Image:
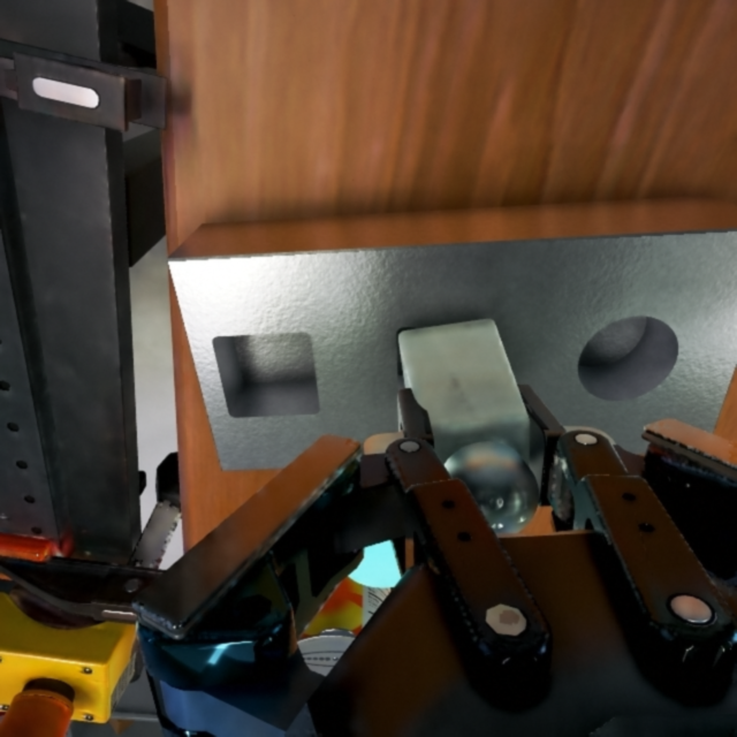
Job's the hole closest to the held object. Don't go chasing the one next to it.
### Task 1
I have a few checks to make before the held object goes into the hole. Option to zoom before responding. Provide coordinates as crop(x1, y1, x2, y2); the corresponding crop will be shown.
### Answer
crop(260, 300, 620, 660)
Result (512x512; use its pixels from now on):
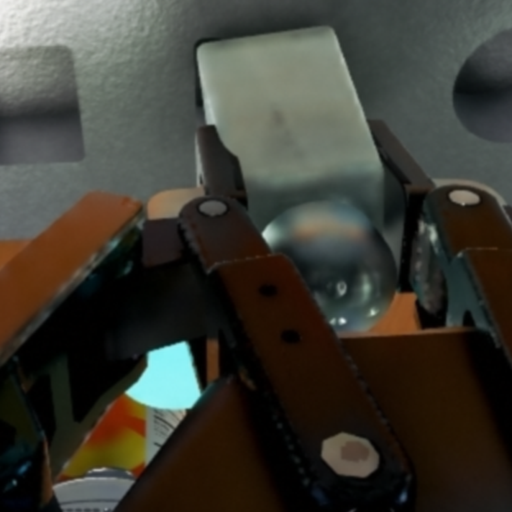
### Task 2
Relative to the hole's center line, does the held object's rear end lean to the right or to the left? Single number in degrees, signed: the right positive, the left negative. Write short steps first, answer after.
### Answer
Leading end at [268, 91]
50 mm back along its center line: [305, 212]
If it were straight, that would be at [299, 213]
The difference has a component of 6.2 px to the right
At about 4.91 px/mm, that's 6.2 / 4.91 = 1.3 mm
Its rear end leans asin(1.3 / 50) = 1° that way, so its leading end points to the left
So: 1
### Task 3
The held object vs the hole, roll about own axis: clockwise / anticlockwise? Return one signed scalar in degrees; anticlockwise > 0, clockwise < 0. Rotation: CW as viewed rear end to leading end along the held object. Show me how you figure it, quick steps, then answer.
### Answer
Across its leading end, its midline runs from [203, 101] to [335, 82]
Matched to the hole, that would run from [202, 95] to [335, 87]
So it's rolled about 5° anticlockwise
So: 5
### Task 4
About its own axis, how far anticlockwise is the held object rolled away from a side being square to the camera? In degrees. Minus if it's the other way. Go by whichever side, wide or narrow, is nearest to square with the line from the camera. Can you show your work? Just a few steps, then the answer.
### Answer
Across its leading end, its midline runs from [203, 101] to [335, 82]
Square to the camera, that would run from [205, 110] to [333, 72]
So it's rolled about 10° clockwise
So: -10
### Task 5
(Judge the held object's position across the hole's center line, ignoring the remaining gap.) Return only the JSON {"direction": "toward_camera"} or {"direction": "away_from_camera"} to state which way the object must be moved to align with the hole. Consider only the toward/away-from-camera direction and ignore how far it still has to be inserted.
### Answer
{"direction": "away_from_camera"}
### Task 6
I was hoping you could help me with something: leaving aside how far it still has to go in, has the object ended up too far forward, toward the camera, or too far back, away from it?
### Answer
forward
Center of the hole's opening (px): [264, 97]
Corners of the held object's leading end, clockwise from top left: [195, 42], [333, 22], [337, 137], [210, 154]
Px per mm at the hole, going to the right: 3.8
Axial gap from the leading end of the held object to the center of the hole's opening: 2.7 mm
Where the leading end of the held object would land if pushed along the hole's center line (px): [267, 86]
